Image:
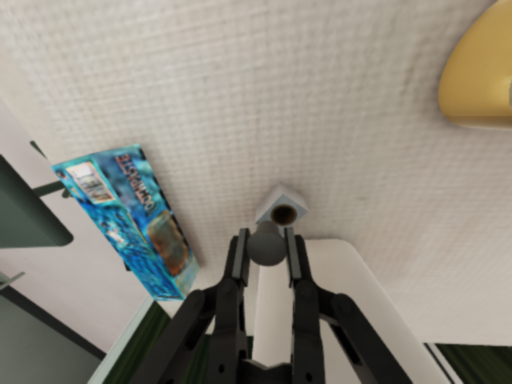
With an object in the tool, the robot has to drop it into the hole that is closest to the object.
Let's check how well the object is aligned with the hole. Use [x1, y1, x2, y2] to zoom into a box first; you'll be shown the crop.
[220, 180, 320, 280]
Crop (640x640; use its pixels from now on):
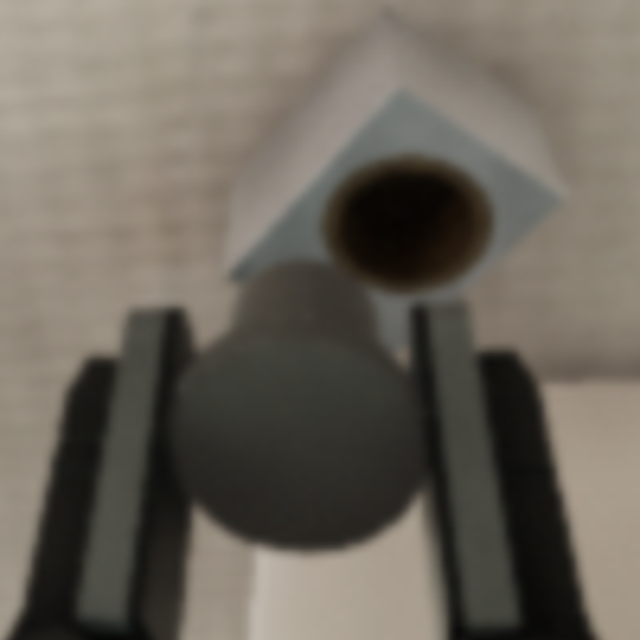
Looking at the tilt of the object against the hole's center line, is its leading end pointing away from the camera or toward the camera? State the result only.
away
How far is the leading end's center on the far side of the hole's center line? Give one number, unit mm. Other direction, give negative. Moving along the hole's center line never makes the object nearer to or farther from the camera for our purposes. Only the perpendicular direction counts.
-5
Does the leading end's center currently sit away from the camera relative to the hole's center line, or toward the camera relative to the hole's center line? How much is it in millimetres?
toward, 5 mm
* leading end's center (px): [304, 320]
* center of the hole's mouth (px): [406, 227]
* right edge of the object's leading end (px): [379, 317]
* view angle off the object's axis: 33°
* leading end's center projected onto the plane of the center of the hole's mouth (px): [305, 209]
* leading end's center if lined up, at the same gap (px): [423, 341]
